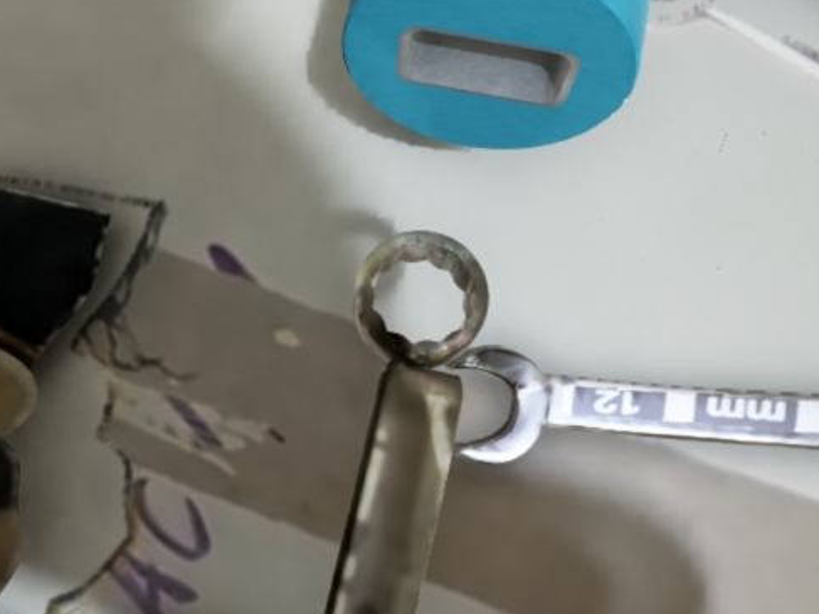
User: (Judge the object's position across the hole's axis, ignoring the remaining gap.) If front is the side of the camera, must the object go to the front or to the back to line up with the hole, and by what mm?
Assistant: To the front, 1.9 mm.
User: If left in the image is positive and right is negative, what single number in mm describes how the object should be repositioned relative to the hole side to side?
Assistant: -3.2 mm
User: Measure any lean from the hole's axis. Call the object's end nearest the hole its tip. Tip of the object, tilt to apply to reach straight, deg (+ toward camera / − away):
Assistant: -4°
